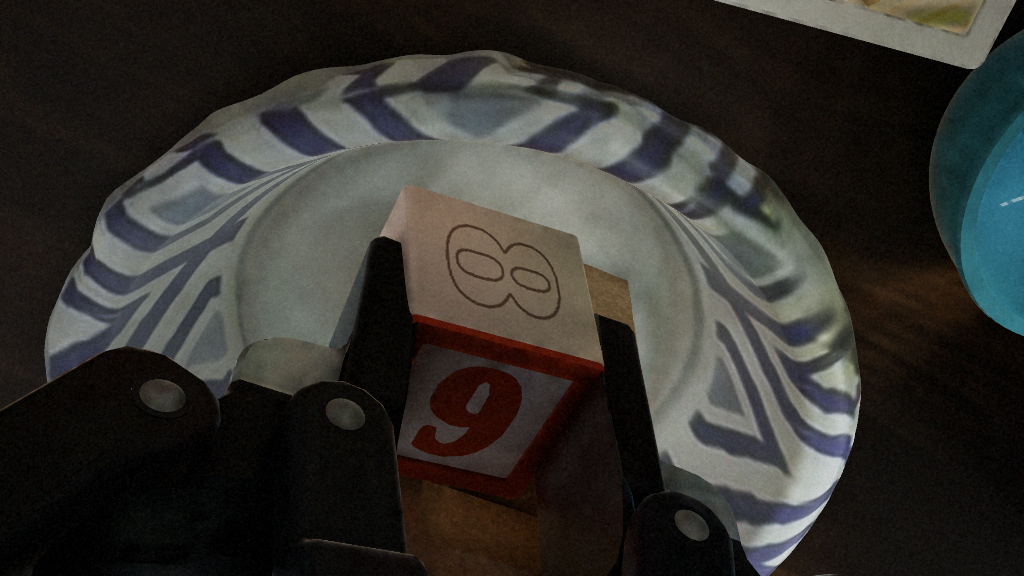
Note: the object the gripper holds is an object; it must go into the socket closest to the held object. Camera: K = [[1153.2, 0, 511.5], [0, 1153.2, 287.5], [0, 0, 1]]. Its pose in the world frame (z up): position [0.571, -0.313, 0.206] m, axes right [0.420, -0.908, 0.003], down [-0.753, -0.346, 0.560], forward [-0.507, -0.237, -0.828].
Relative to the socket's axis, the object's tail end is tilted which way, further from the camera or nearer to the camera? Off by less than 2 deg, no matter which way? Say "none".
Nearer
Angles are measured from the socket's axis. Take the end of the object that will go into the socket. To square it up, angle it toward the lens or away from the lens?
Toward the lens
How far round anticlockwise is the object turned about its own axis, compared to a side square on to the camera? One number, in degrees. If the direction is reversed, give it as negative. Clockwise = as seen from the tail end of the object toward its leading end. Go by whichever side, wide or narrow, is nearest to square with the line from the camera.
24.0
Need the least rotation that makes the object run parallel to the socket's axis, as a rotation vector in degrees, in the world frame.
[0, 5, 0]
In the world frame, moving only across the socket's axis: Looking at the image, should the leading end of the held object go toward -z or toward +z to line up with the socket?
+z
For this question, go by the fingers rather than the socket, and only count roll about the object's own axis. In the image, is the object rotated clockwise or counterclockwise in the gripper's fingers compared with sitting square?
counterclockwise
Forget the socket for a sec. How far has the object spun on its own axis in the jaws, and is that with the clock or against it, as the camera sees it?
7.6 degrees against the clock
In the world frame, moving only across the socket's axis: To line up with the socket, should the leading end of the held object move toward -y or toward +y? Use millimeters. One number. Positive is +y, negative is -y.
-17
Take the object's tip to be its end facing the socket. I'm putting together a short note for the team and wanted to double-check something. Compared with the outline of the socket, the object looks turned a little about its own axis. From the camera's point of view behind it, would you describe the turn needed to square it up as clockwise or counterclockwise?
Clockwise
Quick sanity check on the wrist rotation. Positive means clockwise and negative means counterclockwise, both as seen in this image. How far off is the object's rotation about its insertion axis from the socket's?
-8.3°
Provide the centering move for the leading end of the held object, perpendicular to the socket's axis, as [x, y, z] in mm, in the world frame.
[0.0, -17.0, 7.1]
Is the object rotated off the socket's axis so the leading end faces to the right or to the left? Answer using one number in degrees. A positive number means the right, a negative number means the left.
-1.6
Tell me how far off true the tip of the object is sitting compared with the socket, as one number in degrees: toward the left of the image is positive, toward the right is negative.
1.6°
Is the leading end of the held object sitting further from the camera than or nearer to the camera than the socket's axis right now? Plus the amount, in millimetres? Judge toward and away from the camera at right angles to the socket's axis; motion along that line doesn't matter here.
Further, 1 mm
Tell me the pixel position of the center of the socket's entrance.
(514, 490)
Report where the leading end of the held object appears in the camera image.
(424, 406)
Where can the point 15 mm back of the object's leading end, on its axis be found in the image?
(463, 340)
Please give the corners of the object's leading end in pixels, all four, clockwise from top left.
(337, 317), (501, 360), (518, 501), (333, 461)
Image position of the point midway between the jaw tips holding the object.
(476, 333)
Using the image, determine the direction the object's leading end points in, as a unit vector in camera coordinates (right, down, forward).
[-0.42, 0.70, 0.58]
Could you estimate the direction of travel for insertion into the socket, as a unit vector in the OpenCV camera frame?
[-0.42, 0.75, 0.51]
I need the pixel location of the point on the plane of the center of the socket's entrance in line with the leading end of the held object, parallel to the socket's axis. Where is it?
(414, 425)
